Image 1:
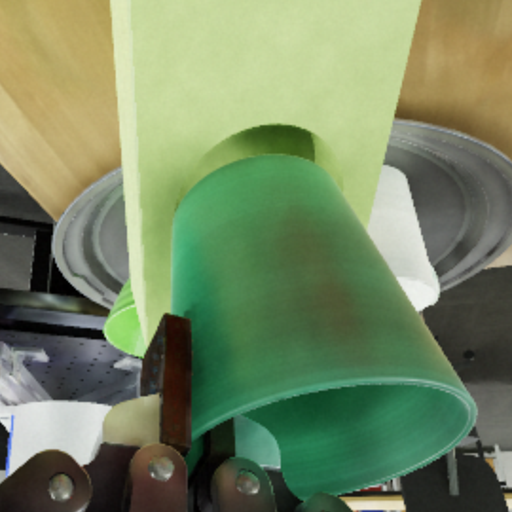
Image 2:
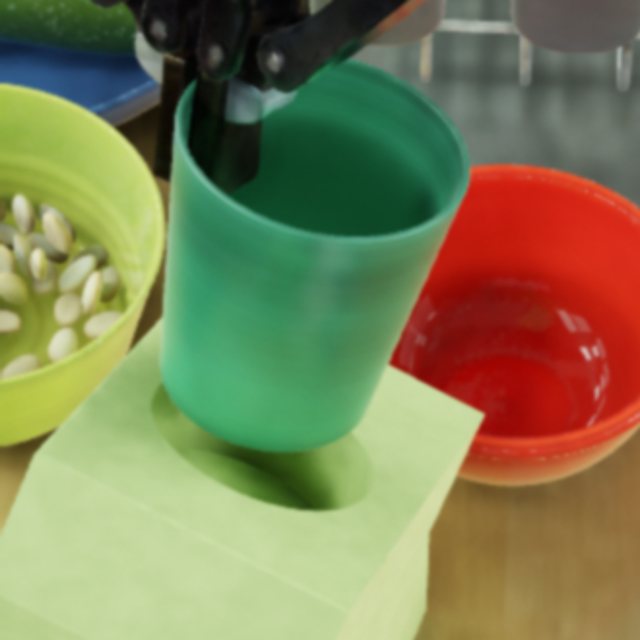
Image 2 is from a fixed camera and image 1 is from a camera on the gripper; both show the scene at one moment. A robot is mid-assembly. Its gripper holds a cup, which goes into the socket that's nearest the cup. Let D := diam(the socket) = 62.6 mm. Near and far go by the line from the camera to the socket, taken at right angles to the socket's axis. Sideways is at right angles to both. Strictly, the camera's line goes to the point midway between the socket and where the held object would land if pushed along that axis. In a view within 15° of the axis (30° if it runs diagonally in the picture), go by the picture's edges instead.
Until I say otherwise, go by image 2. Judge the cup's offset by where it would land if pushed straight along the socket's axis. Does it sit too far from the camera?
Yes.
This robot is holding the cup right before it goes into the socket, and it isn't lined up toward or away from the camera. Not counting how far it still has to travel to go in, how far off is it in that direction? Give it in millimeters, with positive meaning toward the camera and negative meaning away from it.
-5.4 mm
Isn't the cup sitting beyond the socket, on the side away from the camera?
Yes
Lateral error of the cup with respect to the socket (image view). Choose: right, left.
Left
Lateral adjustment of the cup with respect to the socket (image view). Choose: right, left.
Right
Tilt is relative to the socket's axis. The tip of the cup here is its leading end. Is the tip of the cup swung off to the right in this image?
Yes.
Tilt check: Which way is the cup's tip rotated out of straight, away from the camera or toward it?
The tip is rotated 13.7° away from the camera.
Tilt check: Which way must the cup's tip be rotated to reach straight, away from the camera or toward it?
The tip must be rotated 13.7° toward the camera.
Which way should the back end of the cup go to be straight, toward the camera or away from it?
Away from the camera, by 13.7°.
